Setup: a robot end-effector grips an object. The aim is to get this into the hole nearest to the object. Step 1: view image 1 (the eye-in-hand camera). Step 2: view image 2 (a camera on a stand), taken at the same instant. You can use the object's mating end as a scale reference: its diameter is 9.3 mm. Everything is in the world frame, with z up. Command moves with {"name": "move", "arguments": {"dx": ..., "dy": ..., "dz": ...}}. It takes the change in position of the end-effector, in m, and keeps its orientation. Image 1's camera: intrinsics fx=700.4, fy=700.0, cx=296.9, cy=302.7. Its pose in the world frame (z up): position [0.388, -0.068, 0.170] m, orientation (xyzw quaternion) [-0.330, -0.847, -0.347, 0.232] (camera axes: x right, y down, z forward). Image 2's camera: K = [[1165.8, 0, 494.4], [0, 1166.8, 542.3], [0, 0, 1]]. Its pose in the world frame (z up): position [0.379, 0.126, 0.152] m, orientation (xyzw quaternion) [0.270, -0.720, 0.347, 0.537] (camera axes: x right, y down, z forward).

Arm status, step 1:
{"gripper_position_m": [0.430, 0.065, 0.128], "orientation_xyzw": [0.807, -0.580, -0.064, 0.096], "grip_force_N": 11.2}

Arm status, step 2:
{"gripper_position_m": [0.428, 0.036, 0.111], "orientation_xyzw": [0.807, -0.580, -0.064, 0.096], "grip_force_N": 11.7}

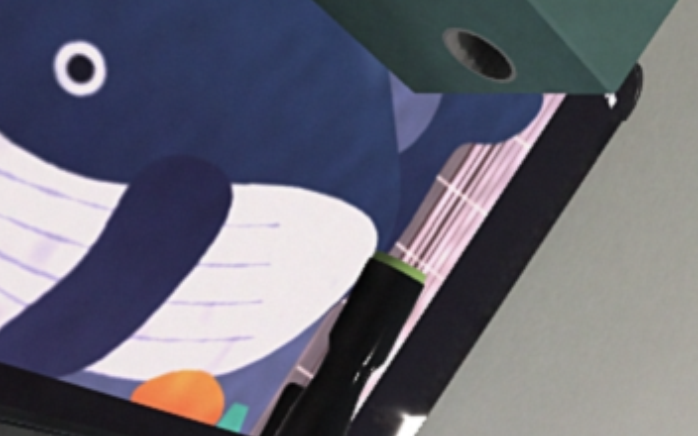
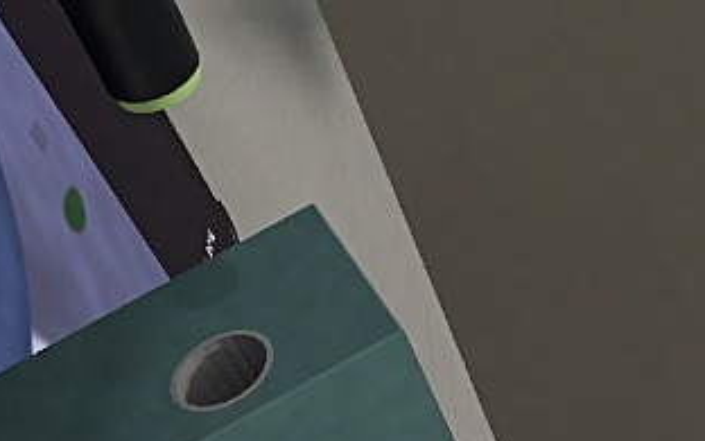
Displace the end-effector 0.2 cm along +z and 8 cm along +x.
{"name": "move", "arguments": {"dx": 0.080, "dy": 0.000, "dz": 0.002}}
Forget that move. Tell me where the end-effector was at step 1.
[0.430, 0.065, 0.128]
